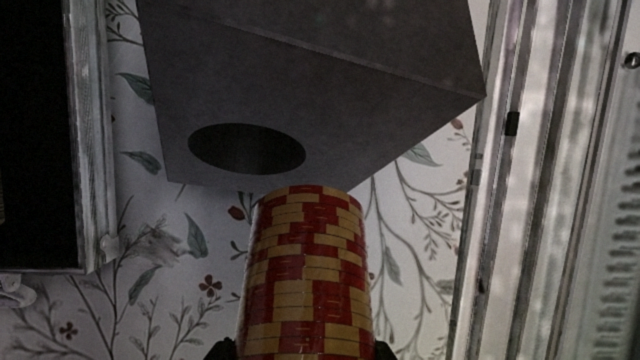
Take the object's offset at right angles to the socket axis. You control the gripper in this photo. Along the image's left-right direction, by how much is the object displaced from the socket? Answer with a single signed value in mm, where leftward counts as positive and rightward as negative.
-24 mm

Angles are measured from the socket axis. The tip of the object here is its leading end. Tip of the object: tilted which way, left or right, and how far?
2° to the right

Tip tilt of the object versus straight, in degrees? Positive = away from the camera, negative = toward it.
+16°

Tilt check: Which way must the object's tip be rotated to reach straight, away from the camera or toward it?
The tip must be rotated 16° toward the camera.

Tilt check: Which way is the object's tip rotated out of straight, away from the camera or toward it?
The tip is rotated 16° away from the camera.
